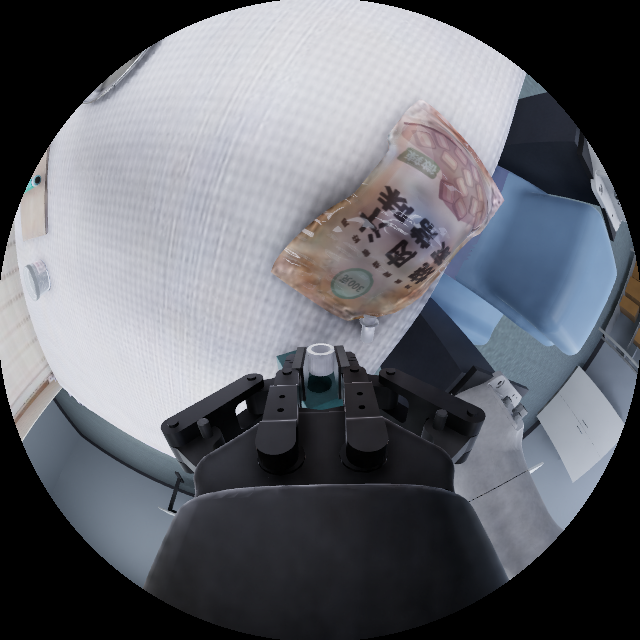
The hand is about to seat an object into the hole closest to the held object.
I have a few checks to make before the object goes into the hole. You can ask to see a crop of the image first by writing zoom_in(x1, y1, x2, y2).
zoom_in(280, 310, 380, 410)
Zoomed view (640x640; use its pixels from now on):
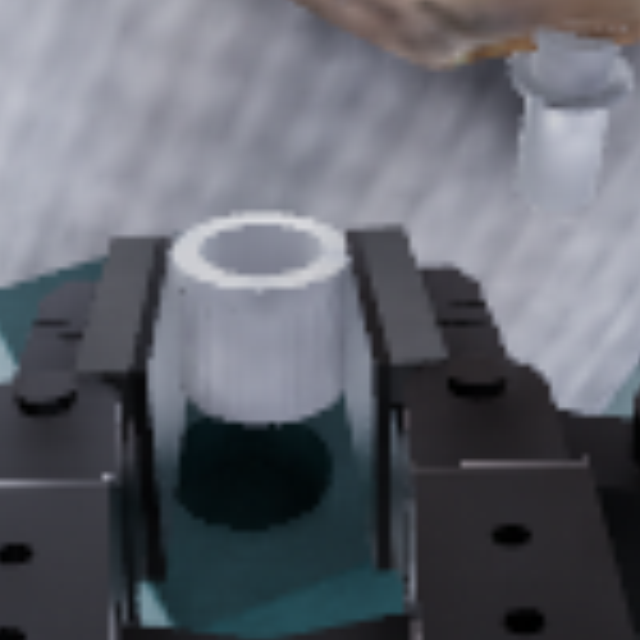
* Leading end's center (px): [263, 383]
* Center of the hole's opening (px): [248, 466]
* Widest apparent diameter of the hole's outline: 168 px
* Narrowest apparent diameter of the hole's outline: 121 px
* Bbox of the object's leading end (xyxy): [178, 343, 347, 427]
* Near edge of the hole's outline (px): [247, 529]
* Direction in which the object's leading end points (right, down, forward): [0.01, 0.96, 0.29]
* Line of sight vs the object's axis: 60 degrees
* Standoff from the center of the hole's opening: 14.2 mm
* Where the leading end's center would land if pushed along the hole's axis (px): [262, 469]
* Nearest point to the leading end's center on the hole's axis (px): [248, 379]
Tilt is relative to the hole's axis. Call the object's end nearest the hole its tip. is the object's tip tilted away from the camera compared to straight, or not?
no
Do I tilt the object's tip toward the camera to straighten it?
No.
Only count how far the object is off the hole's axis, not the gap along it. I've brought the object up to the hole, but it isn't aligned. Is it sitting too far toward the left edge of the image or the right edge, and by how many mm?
The right edge, 1.7 mm
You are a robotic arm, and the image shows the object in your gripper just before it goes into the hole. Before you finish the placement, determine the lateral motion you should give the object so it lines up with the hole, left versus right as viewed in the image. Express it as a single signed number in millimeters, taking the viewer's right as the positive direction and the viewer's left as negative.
-1.7 mm
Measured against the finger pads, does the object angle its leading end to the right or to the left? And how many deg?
2 degrees left
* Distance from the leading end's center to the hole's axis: 1.7 mm
